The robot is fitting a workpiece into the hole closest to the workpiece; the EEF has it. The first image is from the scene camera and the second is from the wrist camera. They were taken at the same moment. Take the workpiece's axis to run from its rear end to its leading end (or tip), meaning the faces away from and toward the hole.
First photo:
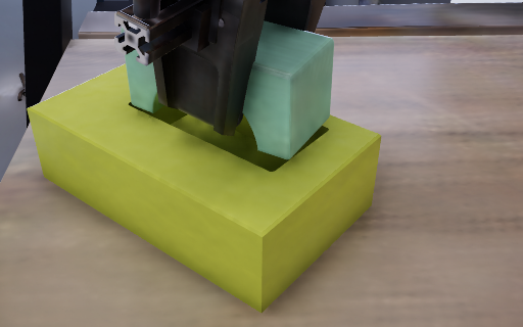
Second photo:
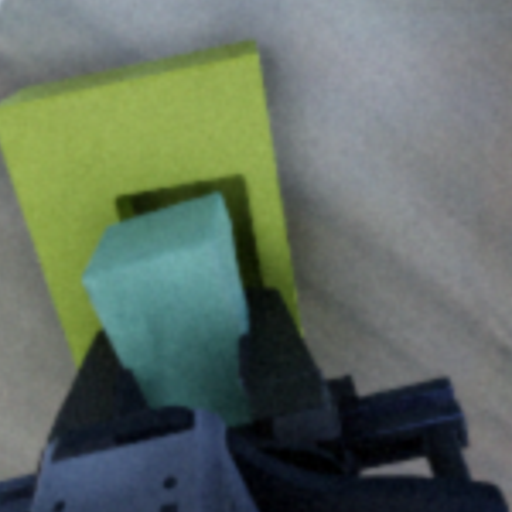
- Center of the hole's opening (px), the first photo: (225, 116)
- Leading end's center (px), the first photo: (229, 111)
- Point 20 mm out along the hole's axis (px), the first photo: (224, 63)
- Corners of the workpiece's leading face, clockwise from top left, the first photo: (130, 106), (181, 70), (331, 117), (288, 163)
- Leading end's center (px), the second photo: (204, 314)
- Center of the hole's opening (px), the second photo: (204, 303)
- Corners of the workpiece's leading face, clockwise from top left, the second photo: (106, 224), (219, 189), (291, 394), (191, 418)
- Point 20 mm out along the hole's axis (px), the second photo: (200, 342)
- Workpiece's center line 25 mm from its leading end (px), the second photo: (197, 369)
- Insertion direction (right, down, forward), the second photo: [0.04, -0.46, 0.89]
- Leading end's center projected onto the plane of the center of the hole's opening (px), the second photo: (204, 310)
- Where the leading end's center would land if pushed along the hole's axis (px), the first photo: (229, 118)
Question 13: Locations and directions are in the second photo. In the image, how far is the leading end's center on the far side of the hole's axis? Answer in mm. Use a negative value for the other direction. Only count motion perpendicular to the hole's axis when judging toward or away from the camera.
2
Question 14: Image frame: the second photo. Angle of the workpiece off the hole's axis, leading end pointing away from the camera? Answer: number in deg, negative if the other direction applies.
-1
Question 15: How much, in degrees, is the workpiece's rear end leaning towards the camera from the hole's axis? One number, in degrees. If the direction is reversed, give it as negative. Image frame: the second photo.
-1
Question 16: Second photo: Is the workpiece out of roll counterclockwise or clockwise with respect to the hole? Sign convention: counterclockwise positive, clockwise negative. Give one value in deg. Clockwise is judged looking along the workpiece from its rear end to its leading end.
8
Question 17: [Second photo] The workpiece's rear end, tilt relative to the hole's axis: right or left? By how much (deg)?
Left, 1°
